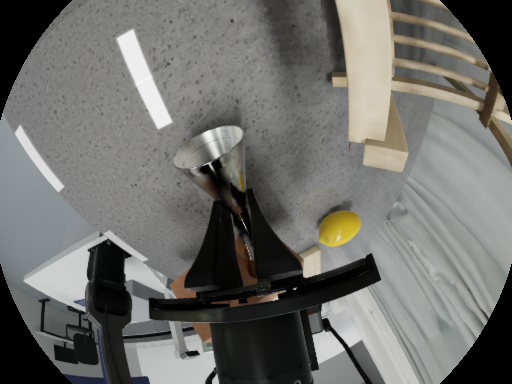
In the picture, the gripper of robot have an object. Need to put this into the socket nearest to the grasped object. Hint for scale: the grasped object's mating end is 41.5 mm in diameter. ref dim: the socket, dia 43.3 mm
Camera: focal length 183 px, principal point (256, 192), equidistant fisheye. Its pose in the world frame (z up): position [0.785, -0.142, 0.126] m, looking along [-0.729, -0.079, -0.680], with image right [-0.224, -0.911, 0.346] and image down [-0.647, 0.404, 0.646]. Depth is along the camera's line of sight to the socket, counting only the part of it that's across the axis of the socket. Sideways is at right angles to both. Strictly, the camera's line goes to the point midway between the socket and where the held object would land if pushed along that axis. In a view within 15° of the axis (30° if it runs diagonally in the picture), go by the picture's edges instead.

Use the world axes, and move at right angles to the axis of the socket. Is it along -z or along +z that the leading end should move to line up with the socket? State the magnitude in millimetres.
+z, 8 mm
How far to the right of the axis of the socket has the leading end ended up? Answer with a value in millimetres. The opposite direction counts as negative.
+5
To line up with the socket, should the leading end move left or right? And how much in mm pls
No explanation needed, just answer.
left, 5 mm
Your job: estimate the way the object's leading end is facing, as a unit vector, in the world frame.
[-1.00, -0.01, 0.09]
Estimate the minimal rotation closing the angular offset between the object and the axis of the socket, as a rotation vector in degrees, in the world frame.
[0, -5, 0]
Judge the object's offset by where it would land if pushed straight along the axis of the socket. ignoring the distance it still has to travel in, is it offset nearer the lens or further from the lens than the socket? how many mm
further from the lens, 7 mm
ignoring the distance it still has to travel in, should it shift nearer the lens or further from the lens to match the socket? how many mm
nearer the lens, 7 mm
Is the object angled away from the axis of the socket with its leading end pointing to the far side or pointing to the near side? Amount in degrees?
near side, 5°
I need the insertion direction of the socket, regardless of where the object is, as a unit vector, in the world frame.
[-1.00, 0.00, 0.00]
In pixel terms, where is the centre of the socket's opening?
(261, 260)
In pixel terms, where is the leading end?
(255, 241)
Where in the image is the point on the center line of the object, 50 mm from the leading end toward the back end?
(239, 211)
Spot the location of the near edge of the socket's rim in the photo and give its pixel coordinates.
(269, 276)
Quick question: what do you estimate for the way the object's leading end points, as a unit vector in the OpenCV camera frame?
[0.26, 0.70, 0.67]
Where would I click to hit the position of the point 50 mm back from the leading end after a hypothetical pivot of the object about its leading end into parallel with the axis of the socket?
(241, 214)
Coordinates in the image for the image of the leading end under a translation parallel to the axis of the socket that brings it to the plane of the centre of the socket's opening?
(262, 253)
